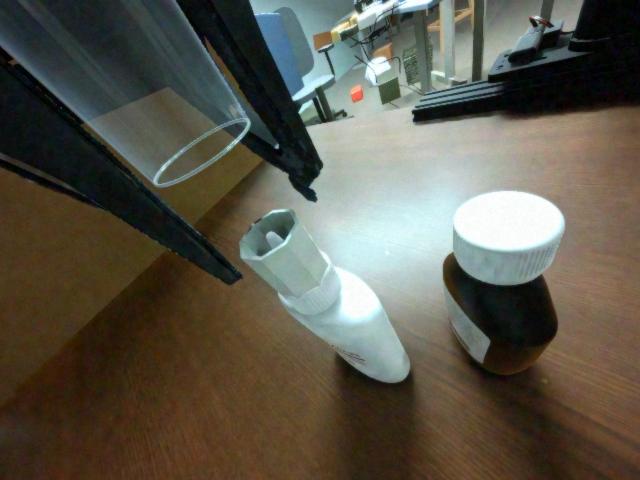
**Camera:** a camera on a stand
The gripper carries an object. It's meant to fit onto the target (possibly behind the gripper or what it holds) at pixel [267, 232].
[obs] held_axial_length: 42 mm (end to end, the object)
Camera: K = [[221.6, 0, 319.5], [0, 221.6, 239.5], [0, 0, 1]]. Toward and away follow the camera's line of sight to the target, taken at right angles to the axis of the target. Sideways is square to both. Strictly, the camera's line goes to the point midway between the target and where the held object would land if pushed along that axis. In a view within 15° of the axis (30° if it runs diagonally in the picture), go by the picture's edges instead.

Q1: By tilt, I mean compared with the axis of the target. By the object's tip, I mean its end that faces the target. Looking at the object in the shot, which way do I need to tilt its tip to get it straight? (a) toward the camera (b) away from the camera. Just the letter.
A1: a
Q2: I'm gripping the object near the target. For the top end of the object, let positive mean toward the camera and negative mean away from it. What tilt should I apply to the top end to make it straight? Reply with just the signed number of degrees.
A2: -2.8
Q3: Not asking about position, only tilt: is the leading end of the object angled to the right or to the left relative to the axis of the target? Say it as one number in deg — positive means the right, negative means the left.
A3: -0.5
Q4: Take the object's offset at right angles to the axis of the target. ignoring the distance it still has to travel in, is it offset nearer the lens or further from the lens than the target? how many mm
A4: further from the lens, 2.7 mm
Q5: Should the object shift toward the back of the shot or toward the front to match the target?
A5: Toward the front
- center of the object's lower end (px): (203, 150)
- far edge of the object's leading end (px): (195, 142)
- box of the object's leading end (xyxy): [154, 120, 251, 187]
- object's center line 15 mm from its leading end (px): (155, 93)
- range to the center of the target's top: 8.2 cm
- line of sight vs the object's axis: 78.7°
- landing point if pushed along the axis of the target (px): (267, 227)
